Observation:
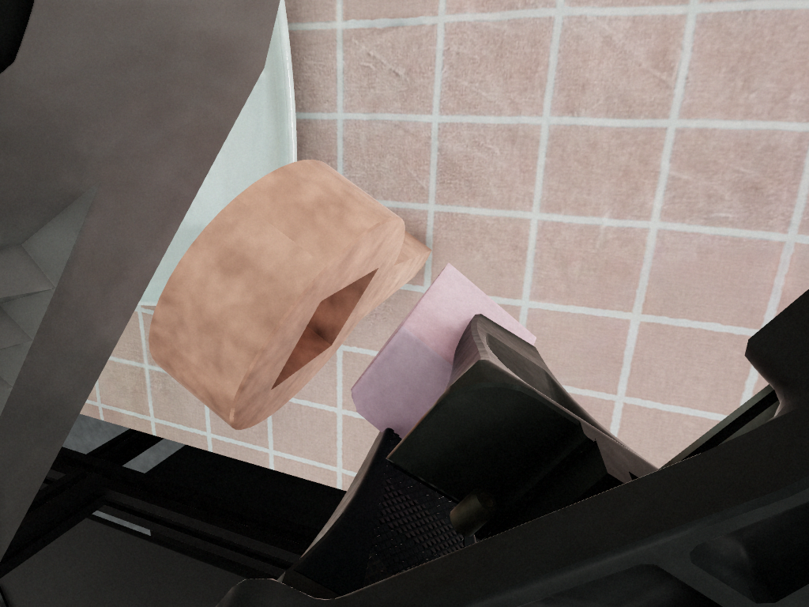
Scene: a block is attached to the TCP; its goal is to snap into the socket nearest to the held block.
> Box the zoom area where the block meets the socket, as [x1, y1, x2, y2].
[180, 100, 590, 510]
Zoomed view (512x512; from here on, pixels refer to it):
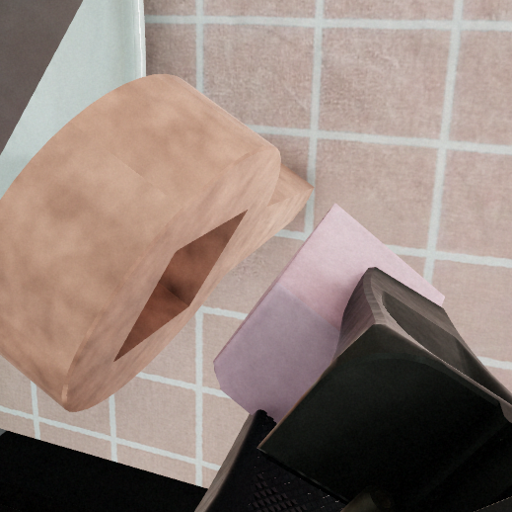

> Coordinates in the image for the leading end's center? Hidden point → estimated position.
(270,286)

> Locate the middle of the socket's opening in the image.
(184,281)

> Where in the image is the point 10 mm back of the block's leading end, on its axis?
(304,313)

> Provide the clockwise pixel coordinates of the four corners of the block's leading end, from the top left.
(334,202), (280,275), (201,376), (262,294)

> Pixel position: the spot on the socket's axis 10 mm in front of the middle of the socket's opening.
(214,305)

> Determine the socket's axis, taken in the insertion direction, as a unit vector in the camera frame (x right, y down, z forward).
[-0.79, -0.60, 0.13]

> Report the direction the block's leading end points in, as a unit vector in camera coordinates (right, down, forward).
[-0.79, -0.61, 0.01]

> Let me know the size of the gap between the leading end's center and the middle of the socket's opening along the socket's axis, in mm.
20.2

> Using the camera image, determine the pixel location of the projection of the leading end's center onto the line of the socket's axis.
(246,330)

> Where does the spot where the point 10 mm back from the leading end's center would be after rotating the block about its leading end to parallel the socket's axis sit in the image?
(305,313)

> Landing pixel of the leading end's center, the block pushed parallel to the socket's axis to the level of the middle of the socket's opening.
(201,234)

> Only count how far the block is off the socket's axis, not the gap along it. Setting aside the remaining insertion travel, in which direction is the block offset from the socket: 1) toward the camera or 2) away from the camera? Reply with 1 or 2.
1

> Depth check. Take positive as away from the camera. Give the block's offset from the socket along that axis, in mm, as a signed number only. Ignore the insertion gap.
-16.6

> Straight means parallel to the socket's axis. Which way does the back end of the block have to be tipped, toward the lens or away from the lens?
Toward the lens

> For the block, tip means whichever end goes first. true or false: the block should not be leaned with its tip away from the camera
false

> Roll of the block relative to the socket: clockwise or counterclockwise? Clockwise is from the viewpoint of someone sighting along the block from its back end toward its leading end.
Counterclockwise

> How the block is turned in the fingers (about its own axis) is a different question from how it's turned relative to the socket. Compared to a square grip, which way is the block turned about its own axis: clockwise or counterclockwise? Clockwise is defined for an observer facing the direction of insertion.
Counterclockwise
